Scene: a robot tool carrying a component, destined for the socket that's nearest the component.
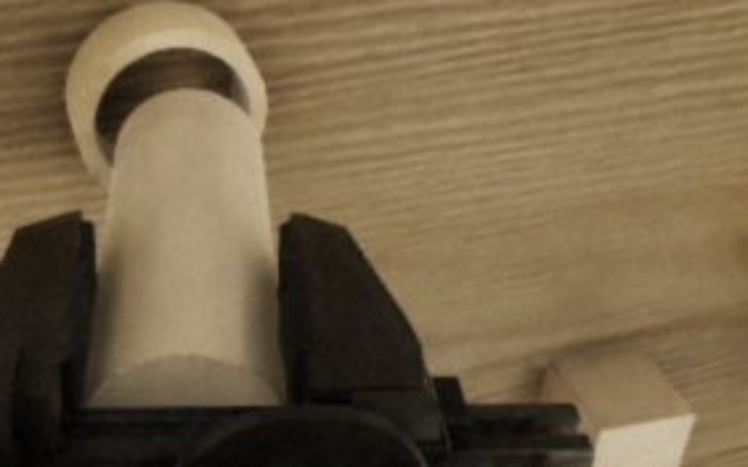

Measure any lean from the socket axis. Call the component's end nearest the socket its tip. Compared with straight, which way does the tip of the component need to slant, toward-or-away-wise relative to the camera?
Toward the camera

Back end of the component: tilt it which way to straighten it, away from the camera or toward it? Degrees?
Away from the camera, 10°

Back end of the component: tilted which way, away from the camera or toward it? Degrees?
Toward the camera, 10°

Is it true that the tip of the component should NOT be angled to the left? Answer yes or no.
no
